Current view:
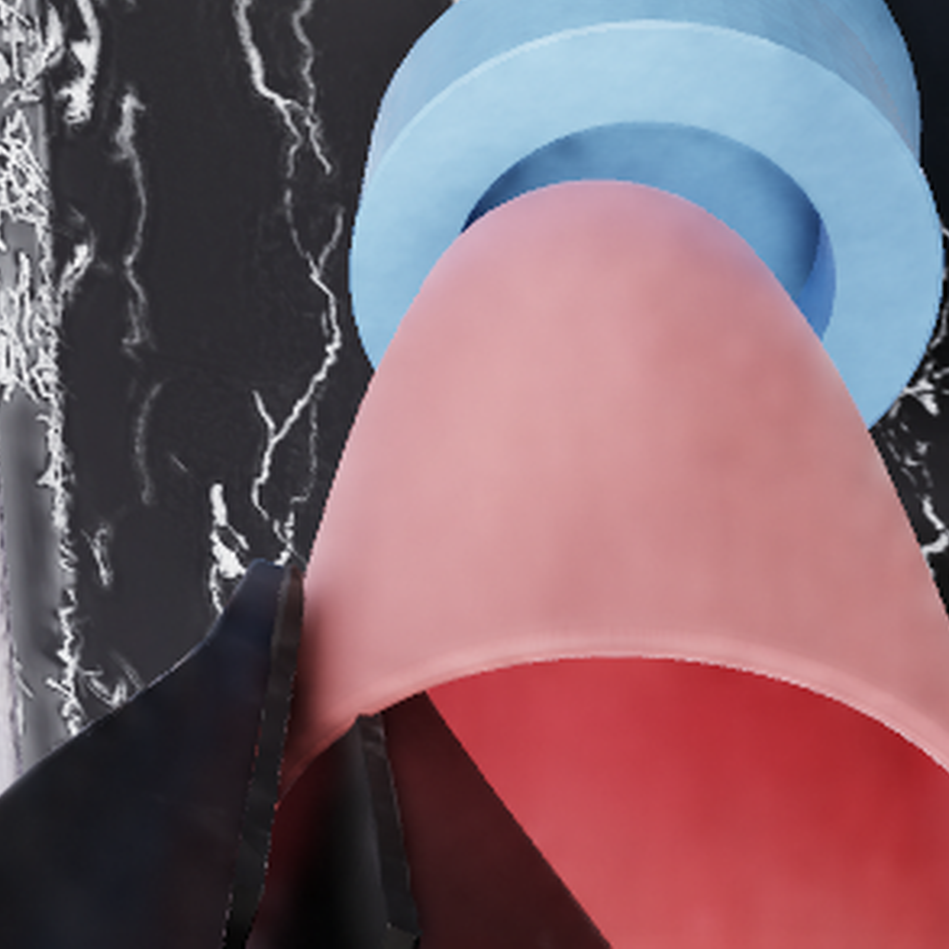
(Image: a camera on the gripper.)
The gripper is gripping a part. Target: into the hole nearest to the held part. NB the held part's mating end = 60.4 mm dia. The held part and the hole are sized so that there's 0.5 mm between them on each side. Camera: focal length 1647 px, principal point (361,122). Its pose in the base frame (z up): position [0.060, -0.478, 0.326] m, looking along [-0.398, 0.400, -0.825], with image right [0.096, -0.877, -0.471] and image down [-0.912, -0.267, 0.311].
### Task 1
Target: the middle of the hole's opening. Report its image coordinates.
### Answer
(640,290)
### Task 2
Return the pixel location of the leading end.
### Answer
(596,318)
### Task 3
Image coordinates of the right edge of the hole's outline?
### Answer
(836,279)
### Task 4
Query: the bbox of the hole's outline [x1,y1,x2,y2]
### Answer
[450, 121, 836, 442]
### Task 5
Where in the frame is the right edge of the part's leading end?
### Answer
(764,309)
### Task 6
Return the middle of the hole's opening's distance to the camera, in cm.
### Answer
27.1 cm
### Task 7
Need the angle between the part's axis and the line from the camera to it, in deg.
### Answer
34
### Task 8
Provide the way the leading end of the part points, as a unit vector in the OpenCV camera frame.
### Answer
[0.10, -0.46, 0.88]
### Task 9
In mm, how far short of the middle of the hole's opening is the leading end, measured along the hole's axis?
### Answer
12.7 mm
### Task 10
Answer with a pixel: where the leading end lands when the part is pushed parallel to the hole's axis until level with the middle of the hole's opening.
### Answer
(594,273)
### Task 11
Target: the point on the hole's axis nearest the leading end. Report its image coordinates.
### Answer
(644,335)
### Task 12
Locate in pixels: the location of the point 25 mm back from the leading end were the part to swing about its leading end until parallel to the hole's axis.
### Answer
(601,418)
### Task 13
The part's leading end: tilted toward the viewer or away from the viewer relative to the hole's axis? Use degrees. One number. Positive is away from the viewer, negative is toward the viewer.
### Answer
0
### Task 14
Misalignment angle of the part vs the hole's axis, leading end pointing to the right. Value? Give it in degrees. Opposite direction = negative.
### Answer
0
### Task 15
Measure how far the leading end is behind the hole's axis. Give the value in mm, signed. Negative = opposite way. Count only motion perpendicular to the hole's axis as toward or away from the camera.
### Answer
-3.6
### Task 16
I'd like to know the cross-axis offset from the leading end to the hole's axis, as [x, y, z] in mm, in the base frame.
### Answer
[-1.9, -7.1, -3.2]
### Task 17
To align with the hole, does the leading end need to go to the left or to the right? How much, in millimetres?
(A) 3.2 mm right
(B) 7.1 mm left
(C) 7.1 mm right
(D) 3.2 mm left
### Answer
C
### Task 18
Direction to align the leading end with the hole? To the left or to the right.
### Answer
right
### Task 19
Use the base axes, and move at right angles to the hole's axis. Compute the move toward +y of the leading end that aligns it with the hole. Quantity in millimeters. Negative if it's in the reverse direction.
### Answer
-7.1
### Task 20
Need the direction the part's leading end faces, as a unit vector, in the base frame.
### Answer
[0.08, 0.39, -0.92]
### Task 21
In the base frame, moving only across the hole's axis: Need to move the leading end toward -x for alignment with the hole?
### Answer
yes
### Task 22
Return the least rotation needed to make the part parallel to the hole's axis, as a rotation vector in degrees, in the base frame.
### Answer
[0, 0, 0]
